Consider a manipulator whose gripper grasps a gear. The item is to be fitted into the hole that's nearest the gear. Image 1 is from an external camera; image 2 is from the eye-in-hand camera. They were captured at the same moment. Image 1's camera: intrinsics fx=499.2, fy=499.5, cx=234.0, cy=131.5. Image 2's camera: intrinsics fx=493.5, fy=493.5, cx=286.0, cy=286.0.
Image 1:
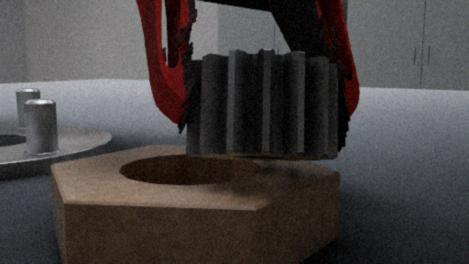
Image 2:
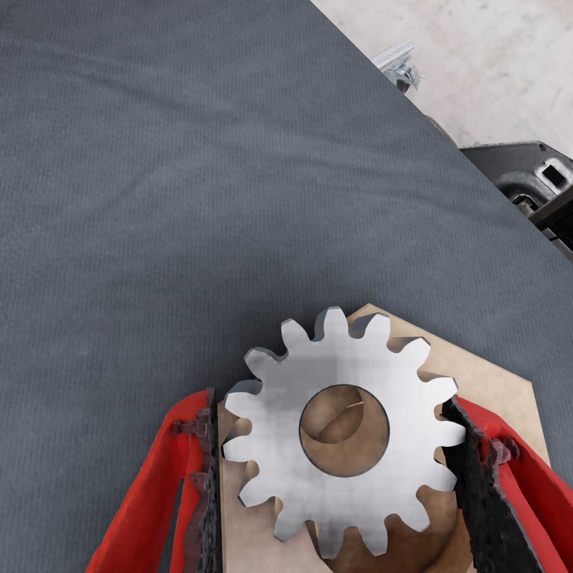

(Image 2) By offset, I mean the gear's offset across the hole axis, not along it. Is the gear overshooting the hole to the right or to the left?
left

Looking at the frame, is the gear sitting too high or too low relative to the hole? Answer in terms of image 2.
Too high

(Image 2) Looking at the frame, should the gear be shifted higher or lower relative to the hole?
Lower

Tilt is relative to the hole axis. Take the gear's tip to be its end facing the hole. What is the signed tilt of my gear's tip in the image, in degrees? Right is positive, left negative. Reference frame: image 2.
6°

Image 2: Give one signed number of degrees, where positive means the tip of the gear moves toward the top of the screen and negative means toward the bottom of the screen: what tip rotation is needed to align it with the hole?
-13

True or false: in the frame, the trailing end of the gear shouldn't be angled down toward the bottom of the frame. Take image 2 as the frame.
True
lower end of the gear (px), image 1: (260, 157)
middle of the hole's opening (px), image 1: (190, 167)
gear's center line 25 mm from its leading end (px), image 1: (262, 69)
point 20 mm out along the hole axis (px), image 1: (190, 102)
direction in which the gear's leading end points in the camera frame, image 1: [-0.02, 0.99, -0.10]
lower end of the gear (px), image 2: (329, 409)
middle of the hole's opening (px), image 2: (395, 493)
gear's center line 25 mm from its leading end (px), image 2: (343, 429)
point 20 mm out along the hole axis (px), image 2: (430, 501)
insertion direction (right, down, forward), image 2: [-0.11, 0.32, 0.94]
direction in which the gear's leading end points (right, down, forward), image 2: [-0.01, 0.11, 0.99]
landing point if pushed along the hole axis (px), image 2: (325, 411)
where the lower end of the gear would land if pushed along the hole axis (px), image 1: (260, 176)

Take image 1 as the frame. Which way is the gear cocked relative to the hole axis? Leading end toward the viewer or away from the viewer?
toward

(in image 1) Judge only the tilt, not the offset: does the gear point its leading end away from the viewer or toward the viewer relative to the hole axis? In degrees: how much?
toward, 14°
